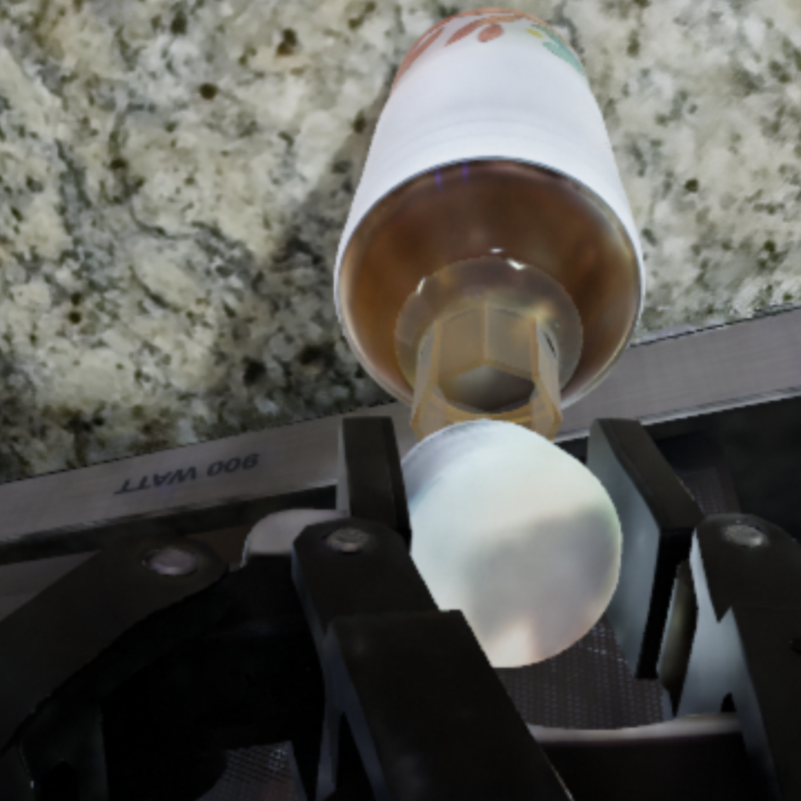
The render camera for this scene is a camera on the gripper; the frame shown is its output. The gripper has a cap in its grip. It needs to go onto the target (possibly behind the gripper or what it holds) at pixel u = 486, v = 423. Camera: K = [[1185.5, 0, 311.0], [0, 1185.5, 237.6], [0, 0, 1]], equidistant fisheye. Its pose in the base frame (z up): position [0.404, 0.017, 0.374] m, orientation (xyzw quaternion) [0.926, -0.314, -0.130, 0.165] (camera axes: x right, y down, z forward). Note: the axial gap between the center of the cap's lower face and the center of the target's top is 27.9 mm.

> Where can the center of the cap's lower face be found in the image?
(481, 521)
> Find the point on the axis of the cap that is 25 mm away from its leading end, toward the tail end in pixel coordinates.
(511, 571)
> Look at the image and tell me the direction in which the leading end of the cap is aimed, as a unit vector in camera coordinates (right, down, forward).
[-0.01, -0.02, 1.00]
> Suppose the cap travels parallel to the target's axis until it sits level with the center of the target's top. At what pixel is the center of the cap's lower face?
(483, 421)
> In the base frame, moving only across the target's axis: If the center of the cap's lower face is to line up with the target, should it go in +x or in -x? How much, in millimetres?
0 mm
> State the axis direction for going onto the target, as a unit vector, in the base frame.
[0.00, 0.00, -1.00]
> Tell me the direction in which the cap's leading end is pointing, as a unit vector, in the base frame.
[-0.34, -0.20, -0.92]
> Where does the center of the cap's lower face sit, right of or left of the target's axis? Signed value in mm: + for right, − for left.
0
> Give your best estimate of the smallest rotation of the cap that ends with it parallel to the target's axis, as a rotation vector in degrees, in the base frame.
[12, -20, 0]
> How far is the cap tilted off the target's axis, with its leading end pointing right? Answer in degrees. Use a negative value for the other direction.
-9.0
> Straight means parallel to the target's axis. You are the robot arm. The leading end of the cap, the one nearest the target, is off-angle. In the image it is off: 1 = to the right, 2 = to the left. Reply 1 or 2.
2
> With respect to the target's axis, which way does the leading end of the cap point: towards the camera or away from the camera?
away
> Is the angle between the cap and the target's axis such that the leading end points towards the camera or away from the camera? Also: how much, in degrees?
away, 21.6°
